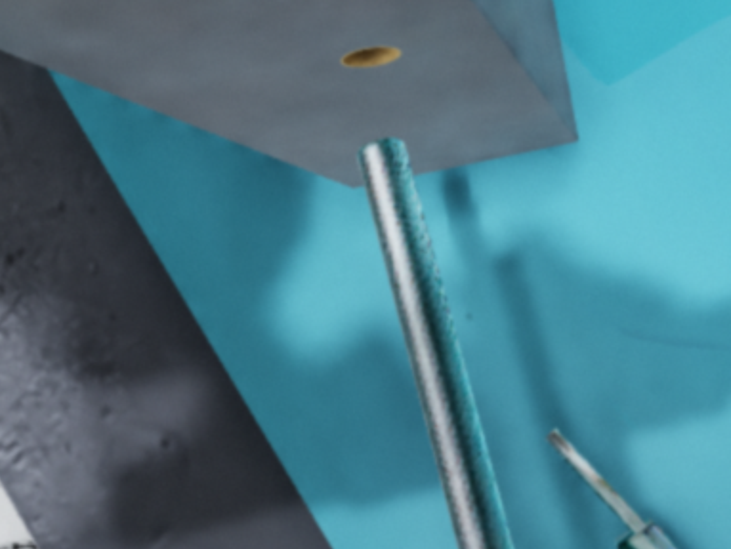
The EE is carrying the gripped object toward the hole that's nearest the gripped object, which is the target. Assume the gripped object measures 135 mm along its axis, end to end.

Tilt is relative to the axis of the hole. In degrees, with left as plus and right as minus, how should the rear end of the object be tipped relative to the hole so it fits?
+6°
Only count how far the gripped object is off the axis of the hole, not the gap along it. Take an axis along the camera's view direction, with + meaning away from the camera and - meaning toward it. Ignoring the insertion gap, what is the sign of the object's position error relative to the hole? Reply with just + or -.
-
